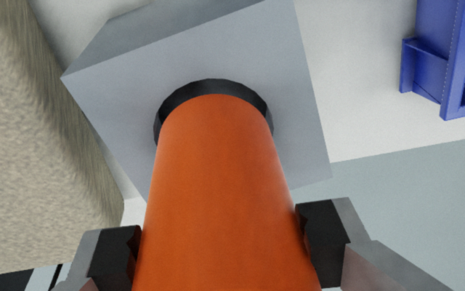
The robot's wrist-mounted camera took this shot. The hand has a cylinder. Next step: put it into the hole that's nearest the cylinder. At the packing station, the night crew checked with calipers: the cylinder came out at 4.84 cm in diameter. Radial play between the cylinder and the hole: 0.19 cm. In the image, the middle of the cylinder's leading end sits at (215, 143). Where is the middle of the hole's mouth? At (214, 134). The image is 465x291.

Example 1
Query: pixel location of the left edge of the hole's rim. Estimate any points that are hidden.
(153, 137)
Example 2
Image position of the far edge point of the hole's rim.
(217, 180)
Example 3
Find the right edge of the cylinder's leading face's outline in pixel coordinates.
(270, 140)
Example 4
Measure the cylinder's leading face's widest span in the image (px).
112
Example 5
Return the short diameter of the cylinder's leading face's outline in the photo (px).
93
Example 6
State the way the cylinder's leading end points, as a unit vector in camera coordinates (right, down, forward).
[-0.08, -0.56, 0.83]
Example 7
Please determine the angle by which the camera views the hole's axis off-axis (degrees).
33
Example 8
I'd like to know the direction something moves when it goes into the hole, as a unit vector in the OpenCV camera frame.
[-0.08, -0.57, 0.82]
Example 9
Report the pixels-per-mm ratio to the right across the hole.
2.3
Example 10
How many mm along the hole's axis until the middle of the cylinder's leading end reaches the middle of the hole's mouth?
3.6 mm
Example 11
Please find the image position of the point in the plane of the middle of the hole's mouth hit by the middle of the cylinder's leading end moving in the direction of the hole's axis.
(215, 139)
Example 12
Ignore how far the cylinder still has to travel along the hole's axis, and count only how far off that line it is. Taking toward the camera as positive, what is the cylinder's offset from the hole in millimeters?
-2.7 mm
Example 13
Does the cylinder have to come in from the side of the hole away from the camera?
Yes
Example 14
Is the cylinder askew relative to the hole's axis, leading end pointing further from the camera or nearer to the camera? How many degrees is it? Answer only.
1° further
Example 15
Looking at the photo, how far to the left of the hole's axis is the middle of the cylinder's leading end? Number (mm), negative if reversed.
-0.3
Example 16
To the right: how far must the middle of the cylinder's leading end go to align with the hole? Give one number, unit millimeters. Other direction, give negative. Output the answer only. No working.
-0.3
